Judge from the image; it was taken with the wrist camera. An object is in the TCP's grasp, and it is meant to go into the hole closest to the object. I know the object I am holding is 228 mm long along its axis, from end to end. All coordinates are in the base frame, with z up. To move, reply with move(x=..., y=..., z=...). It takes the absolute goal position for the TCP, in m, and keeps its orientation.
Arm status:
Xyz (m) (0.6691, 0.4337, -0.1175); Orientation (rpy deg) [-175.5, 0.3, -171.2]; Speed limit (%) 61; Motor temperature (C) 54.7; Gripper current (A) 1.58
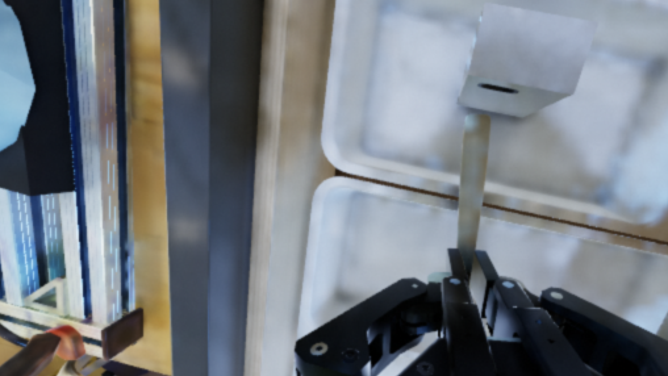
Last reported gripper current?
1.58 A
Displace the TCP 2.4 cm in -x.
move(x=0.6451, y=0.4337, z=-0.1175)
